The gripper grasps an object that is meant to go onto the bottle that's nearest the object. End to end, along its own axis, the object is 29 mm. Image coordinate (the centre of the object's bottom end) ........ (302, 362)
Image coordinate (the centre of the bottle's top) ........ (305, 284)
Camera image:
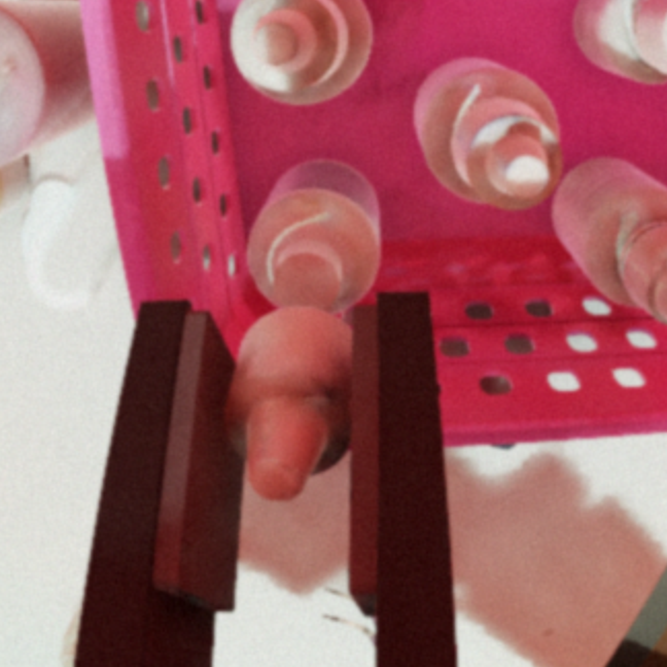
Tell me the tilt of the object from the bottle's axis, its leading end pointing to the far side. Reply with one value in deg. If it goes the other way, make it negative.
-1.2
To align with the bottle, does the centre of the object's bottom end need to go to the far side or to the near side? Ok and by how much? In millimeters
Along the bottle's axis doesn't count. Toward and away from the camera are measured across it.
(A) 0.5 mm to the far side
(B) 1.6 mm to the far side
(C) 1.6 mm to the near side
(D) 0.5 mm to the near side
B
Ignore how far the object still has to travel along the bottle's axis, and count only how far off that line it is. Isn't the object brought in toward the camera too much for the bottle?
Yes
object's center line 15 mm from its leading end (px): (290, 417)
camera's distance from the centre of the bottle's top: 13.7 cm
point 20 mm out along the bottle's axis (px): (294, 329)
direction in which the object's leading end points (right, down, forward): [0.08, -0.46, 0.88]
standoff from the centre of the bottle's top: 33.8 mm
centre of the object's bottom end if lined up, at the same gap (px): (285, 368)
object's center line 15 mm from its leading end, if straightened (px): (291, 416)
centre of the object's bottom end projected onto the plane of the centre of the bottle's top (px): (319, 280)
